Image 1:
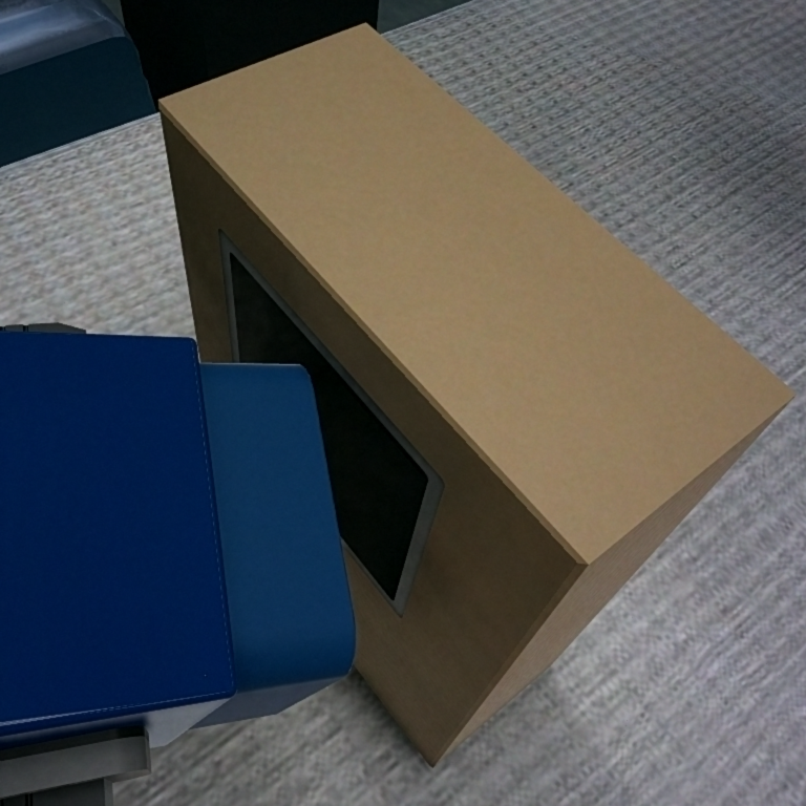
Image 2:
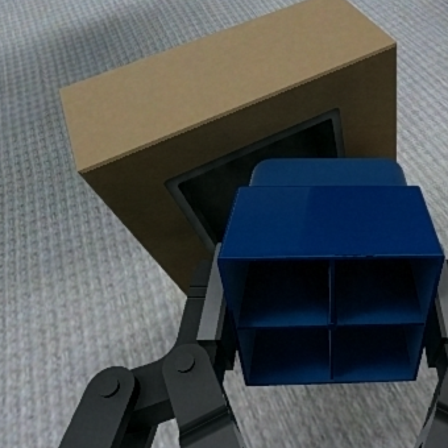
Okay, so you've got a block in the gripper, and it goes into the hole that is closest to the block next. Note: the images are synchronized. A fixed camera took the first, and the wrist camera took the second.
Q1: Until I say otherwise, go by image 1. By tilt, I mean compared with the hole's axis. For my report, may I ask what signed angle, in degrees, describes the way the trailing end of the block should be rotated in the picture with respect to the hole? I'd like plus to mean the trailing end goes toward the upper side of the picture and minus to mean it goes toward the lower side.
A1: -28°
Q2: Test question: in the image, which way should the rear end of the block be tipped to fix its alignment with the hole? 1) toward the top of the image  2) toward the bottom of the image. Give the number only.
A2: 2
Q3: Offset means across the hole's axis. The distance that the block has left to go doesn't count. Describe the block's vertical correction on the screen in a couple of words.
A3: Move it up
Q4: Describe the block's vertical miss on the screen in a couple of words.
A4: Too far down
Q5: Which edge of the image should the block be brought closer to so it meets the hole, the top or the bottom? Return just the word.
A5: top
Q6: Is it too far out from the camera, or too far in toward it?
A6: Too far in toward the camera, 3.7 mm.
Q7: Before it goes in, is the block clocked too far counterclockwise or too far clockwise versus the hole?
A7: clockwise
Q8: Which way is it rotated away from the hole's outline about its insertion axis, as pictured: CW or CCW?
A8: CW
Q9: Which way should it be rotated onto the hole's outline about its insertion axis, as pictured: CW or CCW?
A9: CCW
